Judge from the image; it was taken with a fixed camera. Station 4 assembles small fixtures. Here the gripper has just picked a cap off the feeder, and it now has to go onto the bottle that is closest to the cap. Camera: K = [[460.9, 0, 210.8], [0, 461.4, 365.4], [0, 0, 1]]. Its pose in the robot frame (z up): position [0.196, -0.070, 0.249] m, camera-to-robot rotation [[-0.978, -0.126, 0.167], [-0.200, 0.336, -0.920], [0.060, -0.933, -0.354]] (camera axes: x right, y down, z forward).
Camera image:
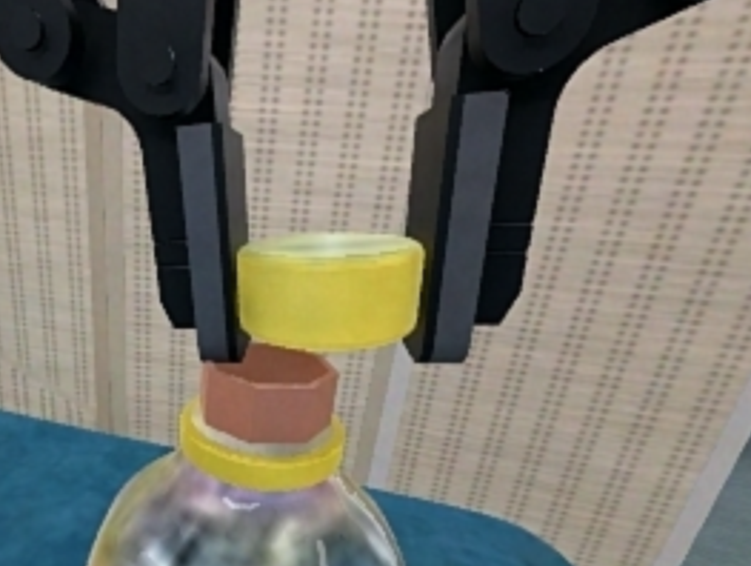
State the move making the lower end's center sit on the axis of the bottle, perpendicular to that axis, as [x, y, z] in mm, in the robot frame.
[8.6, 3.4, 0.0]
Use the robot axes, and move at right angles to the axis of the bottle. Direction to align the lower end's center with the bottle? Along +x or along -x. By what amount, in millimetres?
+x, 9 mm
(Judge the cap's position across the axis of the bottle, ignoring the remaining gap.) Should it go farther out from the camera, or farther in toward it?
Farther in toward the camera, 3 mm.
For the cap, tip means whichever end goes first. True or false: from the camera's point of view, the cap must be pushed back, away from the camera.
False
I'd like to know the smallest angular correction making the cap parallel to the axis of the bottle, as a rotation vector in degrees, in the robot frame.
[3, -6, 0]
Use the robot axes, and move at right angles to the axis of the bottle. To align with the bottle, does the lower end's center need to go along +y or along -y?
+y
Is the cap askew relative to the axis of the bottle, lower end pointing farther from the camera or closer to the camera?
farther
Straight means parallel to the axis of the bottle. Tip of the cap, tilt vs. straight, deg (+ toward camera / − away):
-2.9°
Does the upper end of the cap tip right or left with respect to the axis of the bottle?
left
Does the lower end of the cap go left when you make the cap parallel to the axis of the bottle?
yes
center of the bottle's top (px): (268, 362)
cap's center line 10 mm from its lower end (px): (325, 266)
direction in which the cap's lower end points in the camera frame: [0.06, 0.92, 0.38]
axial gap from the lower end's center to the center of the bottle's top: 7 mm
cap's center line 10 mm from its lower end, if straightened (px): (332, 265)
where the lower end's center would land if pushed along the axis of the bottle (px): (317, 362)
